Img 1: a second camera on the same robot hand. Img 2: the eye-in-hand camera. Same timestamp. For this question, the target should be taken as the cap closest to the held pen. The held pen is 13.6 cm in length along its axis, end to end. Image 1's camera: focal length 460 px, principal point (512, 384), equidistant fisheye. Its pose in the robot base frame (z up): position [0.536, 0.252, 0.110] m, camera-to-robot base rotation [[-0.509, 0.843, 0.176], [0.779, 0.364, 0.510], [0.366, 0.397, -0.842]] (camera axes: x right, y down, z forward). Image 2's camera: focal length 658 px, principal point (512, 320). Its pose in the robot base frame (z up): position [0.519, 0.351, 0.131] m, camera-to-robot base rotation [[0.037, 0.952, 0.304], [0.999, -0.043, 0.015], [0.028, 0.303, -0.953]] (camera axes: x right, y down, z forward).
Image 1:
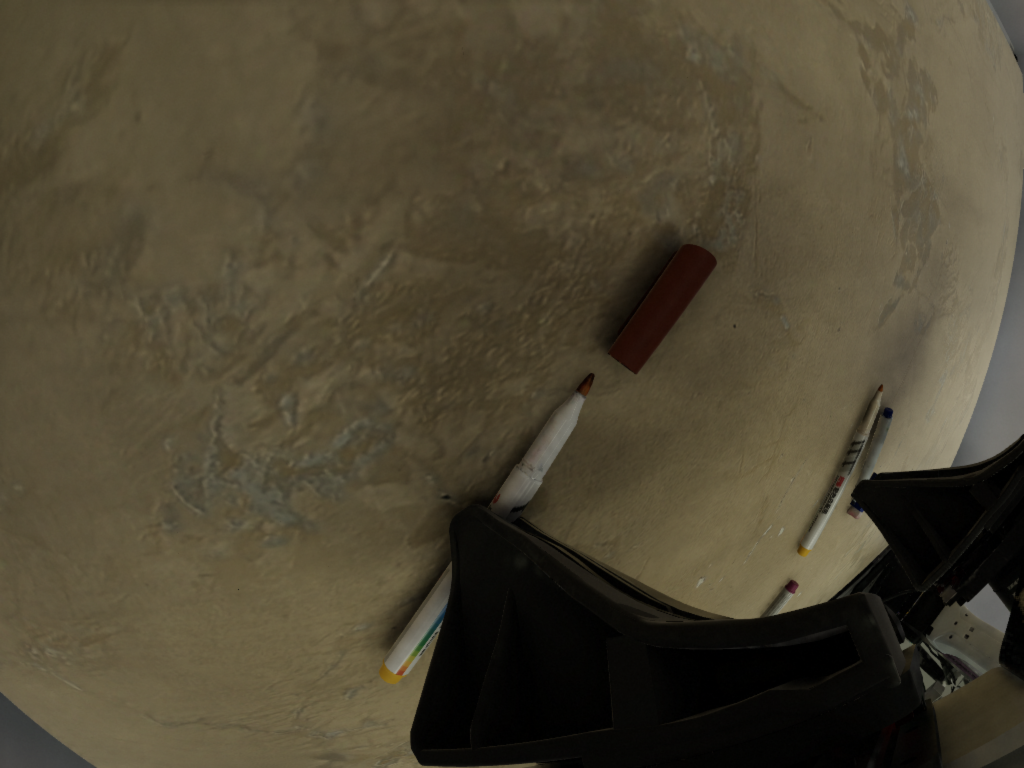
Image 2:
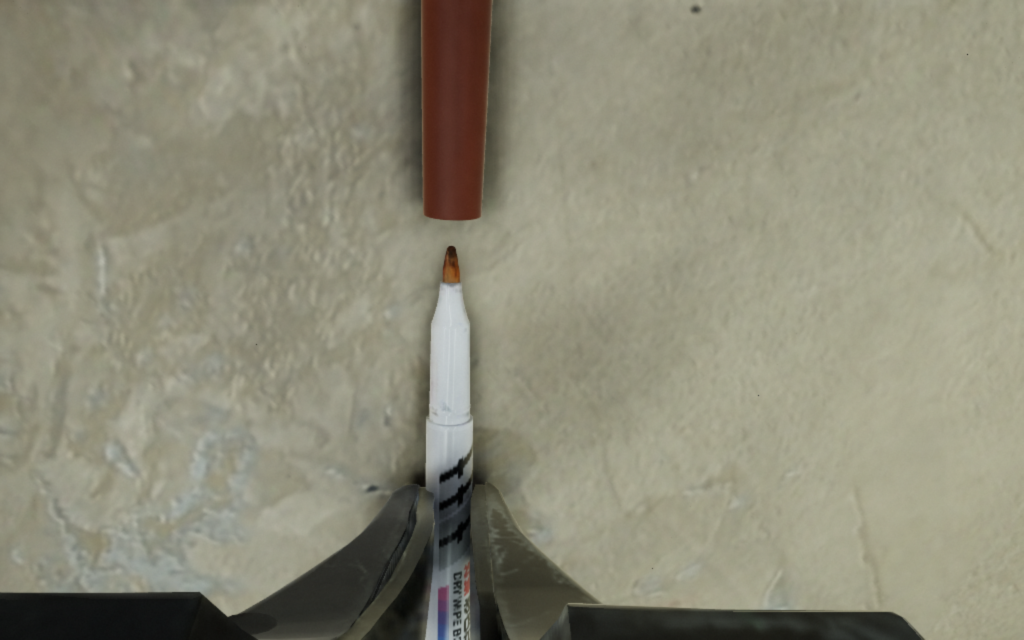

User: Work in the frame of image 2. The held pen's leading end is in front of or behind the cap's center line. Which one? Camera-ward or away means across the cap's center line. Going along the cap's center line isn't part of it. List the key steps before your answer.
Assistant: Image 2: leading end at (451, 245), cap at (452, 215)
Image 1: leading end at (593, 373), cap at (621, 363)
Let g be the gap along the axis, d the offset away from image 2's camera, and s the offset to the right in image 2
s ≈ -0.1 mm
In image 2 it looks 6.0 mm out along the axis: 0.98 g - 0.18 d = 6.0
In image 1 it looks -5.2 mm across the axis (right is positive): -0.7 d + 0.71 s = -5.2
Solving: g = 7.5 mm, d = 7.3 mm
Answer: behind
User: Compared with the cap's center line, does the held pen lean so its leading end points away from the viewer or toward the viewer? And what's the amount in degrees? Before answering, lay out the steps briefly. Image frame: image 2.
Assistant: Leading end at (451, 245)
50 mm back along its center line: (449, 476)
If it were straight, that would be at (446, 464)
The difference has a component of 13.6 px toward the viewer
At about 2.46 px/mm, that's 13.6 / 2.46 = 5.5 mm
Its rear end leans asin(5.5 / 50) = 6° that way, so its leading end points away from the viewer
Answer: 6° away
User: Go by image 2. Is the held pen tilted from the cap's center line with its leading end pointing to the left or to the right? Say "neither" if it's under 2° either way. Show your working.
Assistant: Leading end at (451, 245)
50 mm back along its center line: (449, 476)
If it were straight, that would be at (446, 464)
The difference has a component of 2.7 px to the right
At about 4.55 px/mm, that's 2.7 / 4.55 = 0.6 mm
Its rear end leans asin(0.6 / 50) = 1° that way, so its leading end points to the left
Answer: neither
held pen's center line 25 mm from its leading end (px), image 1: (549, 442)
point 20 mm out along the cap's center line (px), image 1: (580, 418)
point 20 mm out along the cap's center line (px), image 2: (450, 317)
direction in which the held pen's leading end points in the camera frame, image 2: [0.03, -0.97, -0.22]
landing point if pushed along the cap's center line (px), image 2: (452, 208)
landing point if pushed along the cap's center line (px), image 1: (607, 353)
